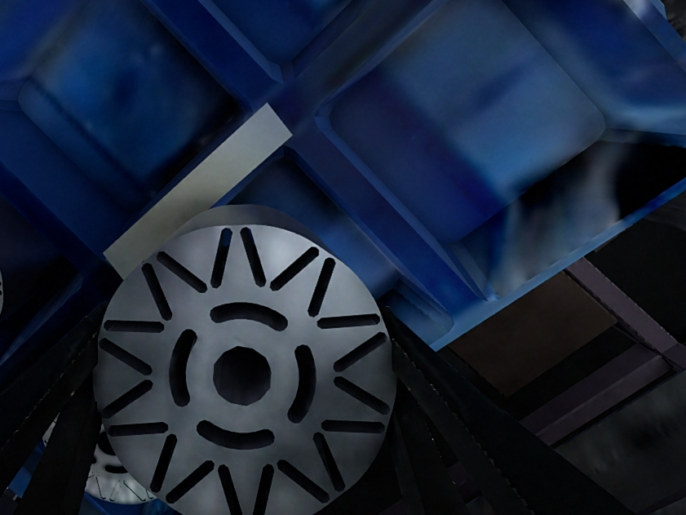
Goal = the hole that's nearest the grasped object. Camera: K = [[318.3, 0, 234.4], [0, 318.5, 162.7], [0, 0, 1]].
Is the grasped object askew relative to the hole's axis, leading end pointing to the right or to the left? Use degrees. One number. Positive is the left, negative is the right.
5
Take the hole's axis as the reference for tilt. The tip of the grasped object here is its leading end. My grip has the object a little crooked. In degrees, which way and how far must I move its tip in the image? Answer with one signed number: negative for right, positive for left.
-5°
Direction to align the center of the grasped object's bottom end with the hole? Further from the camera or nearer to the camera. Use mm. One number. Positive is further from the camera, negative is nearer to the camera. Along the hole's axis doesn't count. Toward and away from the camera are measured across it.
13.6
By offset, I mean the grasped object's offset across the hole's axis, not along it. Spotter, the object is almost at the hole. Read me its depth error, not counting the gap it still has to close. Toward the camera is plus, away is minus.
+13.6 mm
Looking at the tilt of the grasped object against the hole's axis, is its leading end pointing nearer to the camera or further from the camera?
further
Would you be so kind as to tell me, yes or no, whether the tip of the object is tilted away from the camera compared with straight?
Yes
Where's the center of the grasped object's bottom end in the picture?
(243, 303)
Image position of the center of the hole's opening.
(283, 303)
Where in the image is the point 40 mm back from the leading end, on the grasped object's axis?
(242, 374)
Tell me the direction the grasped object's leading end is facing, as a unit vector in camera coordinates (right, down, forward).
[0.03, 0.00, 1.00]
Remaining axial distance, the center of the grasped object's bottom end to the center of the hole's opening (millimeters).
22.8 mm
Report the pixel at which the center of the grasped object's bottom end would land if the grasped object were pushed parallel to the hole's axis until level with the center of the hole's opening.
(248, 272)
